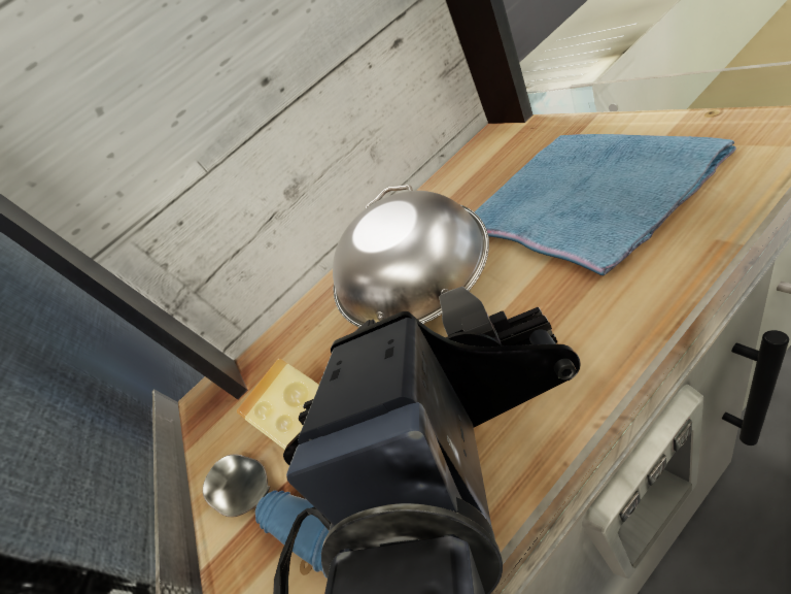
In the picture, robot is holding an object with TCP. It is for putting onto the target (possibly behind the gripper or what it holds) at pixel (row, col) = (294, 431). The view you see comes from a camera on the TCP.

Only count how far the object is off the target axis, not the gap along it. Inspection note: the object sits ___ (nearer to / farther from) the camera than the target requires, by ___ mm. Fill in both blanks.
Nearer to, 2.3 mm
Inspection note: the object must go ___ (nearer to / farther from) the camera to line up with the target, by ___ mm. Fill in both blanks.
Farther from, 2.3 mm
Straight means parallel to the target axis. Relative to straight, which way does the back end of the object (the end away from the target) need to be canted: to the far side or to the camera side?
Far side
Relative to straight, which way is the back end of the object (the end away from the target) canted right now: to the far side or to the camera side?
Camera side
